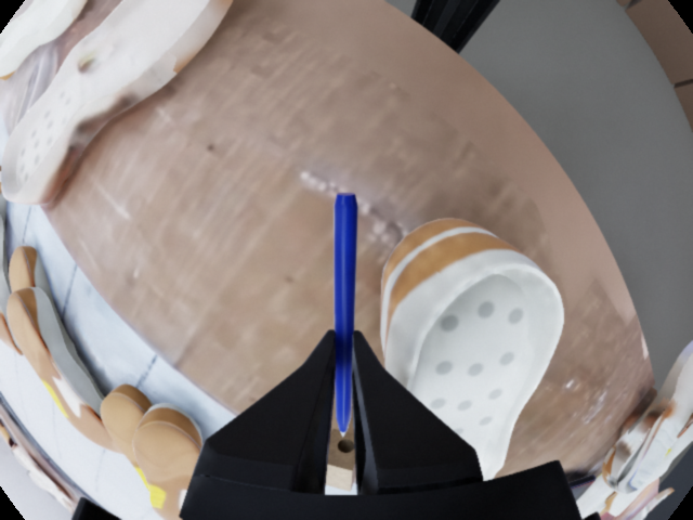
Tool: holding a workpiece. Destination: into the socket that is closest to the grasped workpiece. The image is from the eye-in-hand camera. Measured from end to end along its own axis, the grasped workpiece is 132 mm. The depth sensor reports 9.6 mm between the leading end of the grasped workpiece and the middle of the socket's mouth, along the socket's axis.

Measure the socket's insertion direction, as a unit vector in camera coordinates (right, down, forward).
[-0.02, 0.91, 0.41]
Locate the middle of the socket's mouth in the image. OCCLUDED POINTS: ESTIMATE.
(345, 445)
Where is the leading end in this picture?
(343, 436)
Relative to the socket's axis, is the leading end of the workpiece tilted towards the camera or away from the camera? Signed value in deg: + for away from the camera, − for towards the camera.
-1
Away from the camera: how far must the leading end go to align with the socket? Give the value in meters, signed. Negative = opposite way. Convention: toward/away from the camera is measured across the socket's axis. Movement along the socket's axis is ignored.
-0.0015
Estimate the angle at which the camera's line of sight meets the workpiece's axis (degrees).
32
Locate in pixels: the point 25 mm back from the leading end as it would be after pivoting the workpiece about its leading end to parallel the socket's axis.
(343, 412)
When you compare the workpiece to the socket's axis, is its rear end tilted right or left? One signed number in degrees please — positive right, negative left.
0
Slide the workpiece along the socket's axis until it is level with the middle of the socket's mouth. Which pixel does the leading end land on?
(343, 443)
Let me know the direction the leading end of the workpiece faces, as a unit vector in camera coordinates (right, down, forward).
[-0.01, 0.92, 0.39]
